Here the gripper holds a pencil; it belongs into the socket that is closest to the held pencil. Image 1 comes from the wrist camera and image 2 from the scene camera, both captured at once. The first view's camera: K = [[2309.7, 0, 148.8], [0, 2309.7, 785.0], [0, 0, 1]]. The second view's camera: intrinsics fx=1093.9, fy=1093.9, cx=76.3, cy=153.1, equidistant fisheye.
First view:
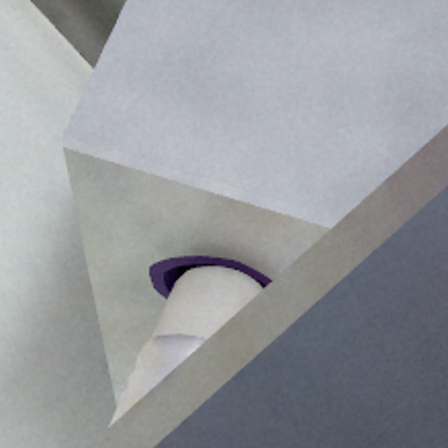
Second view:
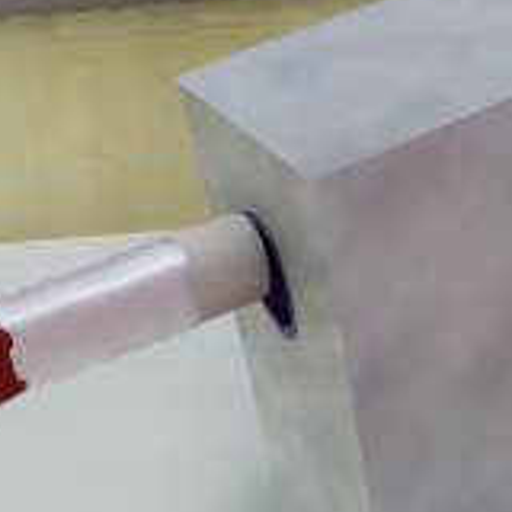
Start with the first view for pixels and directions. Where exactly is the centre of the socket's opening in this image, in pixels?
(226, 299)

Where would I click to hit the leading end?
(230, 289)

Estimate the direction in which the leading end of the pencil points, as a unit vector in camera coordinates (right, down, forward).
[0.37, -0.88, 0.29]

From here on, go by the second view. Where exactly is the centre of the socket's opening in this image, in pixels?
(264, 271)

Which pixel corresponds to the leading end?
(254, 249)

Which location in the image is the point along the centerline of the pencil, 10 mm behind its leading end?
(127, 299)

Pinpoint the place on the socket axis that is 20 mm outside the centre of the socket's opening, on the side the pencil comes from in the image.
(11, 375)

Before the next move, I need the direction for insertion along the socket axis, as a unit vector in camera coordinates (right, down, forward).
[0.92, -0.35, 0.16]

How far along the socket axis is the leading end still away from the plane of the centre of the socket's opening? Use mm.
0.6 mm

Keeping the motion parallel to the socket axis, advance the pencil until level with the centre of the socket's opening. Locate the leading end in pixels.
(261, 246)

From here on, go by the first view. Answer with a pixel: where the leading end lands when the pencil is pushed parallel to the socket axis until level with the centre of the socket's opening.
(233, 282)

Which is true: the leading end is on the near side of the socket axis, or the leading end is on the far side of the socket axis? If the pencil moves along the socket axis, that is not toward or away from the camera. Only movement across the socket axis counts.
near side

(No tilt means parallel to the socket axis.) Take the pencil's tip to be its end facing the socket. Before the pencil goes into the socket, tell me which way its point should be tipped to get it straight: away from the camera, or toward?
Toward

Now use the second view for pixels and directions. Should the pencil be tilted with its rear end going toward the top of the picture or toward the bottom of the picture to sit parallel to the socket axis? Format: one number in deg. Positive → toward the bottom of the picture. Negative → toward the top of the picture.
+1
